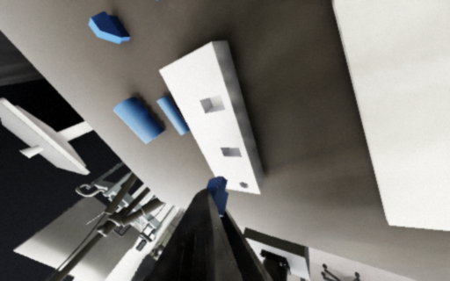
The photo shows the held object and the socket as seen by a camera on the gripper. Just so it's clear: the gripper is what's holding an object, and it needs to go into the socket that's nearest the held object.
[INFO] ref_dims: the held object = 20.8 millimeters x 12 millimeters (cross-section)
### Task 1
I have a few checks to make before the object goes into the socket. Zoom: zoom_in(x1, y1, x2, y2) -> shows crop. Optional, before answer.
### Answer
zoom_in(190, 130, 290, 230)
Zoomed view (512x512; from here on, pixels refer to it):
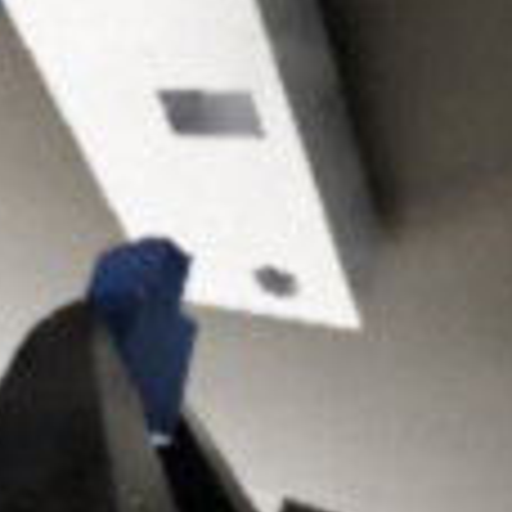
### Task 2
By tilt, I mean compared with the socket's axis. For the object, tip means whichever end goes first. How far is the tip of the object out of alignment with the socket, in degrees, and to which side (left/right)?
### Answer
11 degrees, left
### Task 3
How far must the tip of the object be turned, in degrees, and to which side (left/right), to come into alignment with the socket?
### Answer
11 degrees, right
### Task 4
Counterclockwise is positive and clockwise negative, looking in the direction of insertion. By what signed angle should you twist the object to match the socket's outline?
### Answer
-21°
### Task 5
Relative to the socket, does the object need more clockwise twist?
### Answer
Yes.
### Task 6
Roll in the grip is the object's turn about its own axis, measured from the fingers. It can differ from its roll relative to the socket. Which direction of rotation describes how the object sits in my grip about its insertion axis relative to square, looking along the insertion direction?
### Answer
Counterclockwise
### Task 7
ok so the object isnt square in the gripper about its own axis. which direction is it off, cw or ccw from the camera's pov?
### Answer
ccw
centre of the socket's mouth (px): (209, 113)
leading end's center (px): (141, 256)
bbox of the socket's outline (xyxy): [154, 87, 267, 138]
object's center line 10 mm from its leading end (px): (124, 313)
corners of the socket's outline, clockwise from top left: (154, 89), (249, 87), (267, 138), (174, 137)
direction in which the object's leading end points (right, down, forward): [0.22, -0.65, 0.73]
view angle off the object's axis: 60 degrees
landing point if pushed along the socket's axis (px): (219, 118)
